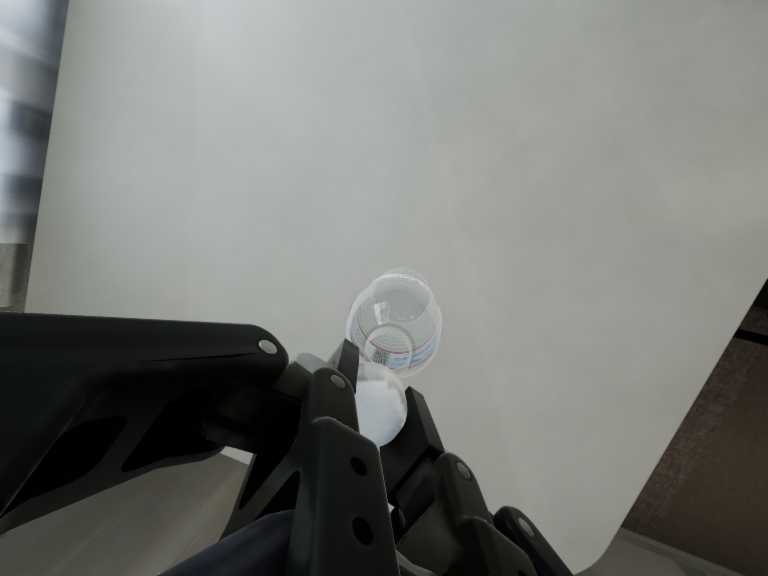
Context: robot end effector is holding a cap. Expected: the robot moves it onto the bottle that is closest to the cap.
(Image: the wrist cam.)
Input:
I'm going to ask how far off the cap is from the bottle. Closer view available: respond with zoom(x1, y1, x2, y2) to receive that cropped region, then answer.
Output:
zoom(310, 300, 480, 470)
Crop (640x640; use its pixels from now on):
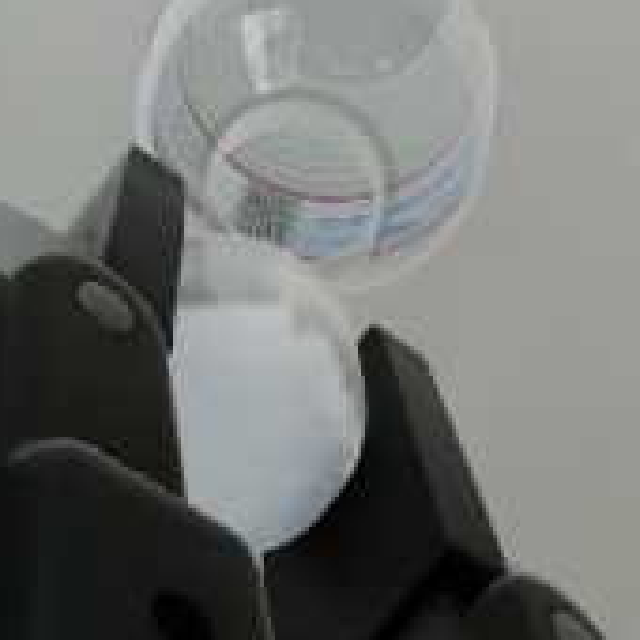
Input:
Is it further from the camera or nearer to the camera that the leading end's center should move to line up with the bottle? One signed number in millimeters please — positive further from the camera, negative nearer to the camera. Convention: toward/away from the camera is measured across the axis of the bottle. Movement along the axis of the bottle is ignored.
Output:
-6
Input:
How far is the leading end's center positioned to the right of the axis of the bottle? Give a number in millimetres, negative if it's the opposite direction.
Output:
-3
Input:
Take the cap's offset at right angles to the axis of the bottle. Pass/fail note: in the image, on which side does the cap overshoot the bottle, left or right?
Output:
Left
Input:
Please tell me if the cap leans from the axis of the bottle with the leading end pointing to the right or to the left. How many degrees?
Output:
left, 9°
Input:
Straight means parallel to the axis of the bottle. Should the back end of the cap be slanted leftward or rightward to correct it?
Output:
It should be slanted leftward.
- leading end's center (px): [216, 366]
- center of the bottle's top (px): [289, 214]
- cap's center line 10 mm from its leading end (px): [216, 421]
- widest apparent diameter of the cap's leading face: 283 px
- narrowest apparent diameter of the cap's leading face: 262 px
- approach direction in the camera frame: [0.10, -0.14, 0.99]
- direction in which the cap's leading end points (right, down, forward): [-0.06, -0.14, 0.99]
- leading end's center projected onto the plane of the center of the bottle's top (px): [252, 247]
